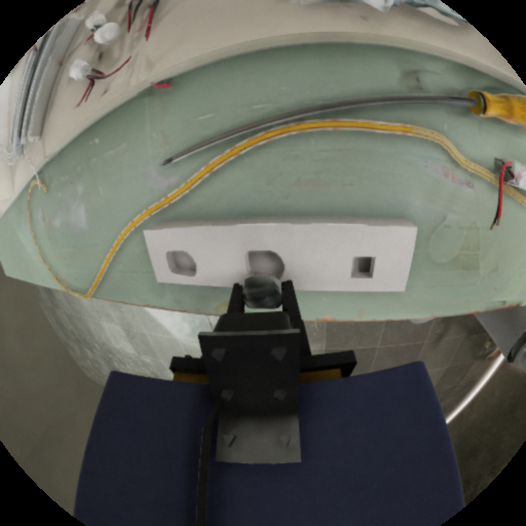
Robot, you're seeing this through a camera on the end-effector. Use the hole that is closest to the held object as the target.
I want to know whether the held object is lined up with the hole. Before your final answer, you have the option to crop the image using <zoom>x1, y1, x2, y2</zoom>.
<zoom>200, 240, 320, 360</zoom>
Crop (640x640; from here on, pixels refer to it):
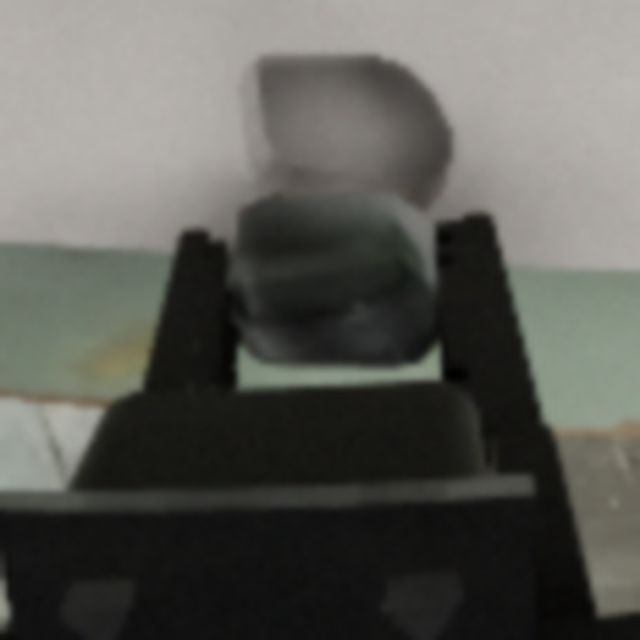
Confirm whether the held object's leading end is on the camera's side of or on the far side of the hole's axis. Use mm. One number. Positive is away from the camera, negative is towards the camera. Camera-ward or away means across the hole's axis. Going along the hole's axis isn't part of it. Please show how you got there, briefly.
Leading end at [341, 247], hole at [346, 136]
Gap along the axis ≈ 5.2 mm
Pushed straight in, it lands at [349, 227]
Its miss has a component of 82.9 px away from the camera
Scale that way ≈ 6.38 px/mm
Offset = 82.9 / 6.38 = 13.0 mm
=> 13.0
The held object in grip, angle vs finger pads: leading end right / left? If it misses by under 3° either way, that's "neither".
neither
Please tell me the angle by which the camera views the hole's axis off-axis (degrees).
29
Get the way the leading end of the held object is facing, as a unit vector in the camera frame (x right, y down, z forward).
[0.00, -0.57, 0.82]
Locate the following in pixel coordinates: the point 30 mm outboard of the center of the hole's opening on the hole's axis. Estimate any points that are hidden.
[293, 257]
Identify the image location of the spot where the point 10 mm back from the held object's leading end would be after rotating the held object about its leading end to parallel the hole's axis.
[326, 288]
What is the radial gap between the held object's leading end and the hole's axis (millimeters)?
13.9
